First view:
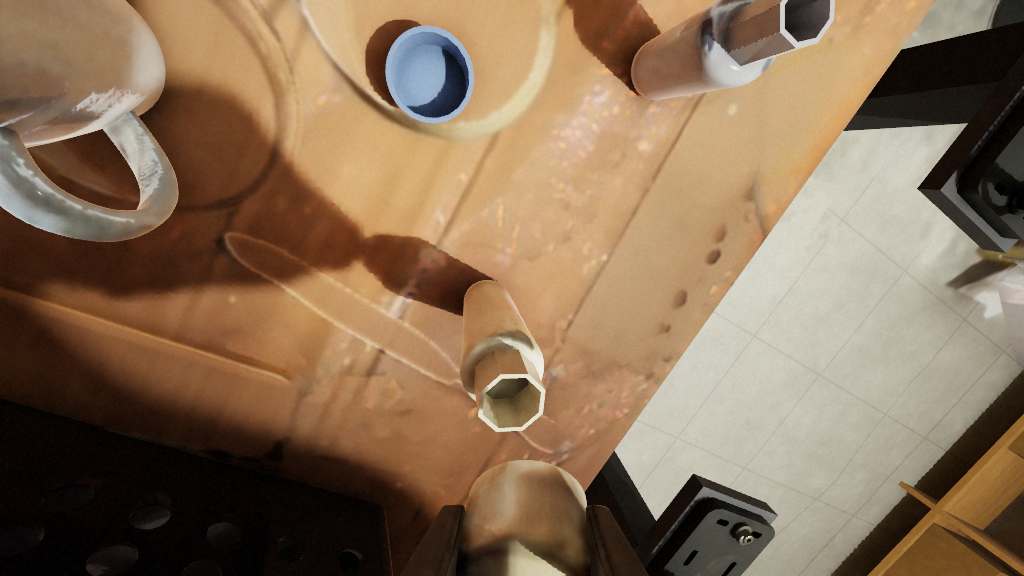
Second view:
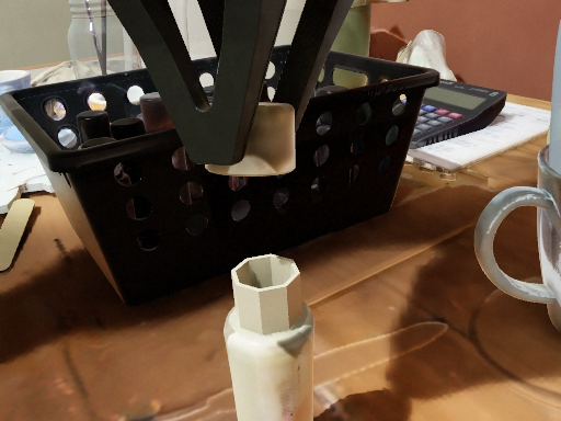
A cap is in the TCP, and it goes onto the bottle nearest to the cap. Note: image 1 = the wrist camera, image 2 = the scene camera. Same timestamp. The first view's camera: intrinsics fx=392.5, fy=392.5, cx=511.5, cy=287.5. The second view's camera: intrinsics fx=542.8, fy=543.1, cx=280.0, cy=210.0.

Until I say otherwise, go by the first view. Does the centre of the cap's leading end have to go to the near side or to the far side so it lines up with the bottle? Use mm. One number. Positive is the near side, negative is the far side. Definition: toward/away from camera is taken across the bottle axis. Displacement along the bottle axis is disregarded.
2.9

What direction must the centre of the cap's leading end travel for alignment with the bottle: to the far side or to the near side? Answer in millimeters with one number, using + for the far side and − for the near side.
-2.9

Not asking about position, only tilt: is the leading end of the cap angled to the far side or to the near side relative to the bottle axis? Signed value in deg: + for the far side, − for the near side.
0

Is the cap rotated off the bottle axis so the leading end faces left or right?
right

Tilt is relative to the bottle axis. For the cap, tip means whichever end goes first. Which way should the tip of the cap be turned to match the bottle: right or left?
Left

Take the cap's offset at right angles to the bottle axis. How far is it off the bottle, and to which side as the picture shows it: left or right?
2.8 mm to the left

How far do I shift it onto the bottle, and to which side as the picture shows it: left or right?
2.8 mm to the right

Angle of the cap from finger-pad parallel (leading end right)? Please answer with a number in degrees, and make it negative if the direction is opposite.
3

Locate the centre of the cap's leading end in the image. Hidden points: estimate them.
[527, 500]

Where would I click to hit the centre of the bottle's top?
[511, 403]

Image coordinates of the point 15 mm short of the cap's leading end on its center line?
[523, 565]

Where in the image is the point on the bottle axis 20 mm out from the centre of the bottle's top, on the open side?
[524, 447]

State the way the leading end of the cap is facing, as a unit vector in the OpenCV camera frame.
[0.08, -0.37, 0.93]

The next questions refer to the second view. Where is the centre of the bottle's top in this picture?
[265, 271]

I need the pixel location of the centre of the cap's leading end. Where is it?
[250, 170]

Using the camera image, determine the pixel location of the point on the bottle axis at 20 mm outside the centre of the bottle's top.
[260, 216]

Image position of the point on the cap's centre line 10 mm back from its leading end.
[250, 137]

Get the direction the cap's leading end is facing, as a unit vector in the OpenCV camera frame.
[0.00, 0.98, 0.20]

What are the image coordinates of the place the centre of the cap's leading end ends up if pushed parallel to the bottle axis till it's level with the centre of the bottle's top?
[259, 266]

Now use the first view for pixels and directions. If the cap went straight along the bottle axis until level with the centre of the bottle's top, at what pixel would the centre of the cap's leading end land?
[505, 413]

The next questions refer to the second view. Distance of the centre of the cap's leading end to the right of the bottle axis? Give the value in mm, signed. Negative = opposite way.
-1.8

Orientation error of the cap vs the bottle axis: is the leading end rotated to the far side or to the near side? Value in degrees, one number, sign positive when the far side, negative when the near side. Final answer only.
-14

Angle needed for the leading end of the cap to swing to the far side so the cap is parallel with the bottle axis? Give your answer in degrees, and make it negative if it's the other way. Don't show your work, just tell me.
14

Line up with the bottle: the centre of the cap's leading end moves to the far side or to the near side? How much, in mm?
near side, 3.5 mm

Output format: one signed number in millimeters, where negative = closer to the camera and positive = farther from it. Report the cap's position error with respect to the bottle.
3.5
